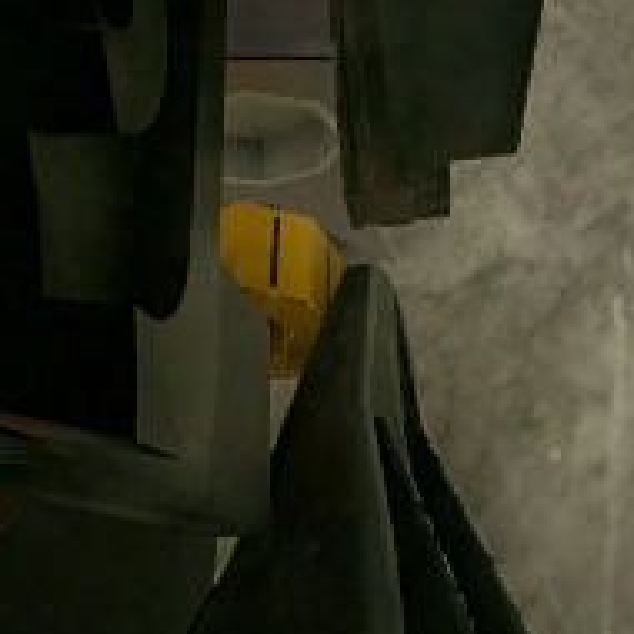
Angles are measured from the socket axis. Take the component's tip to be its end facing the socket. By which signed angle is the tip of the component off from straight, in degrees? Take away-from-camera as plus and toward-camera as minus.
+15°
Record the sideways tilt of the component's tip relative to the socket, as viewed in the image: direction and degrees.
Right, 5°
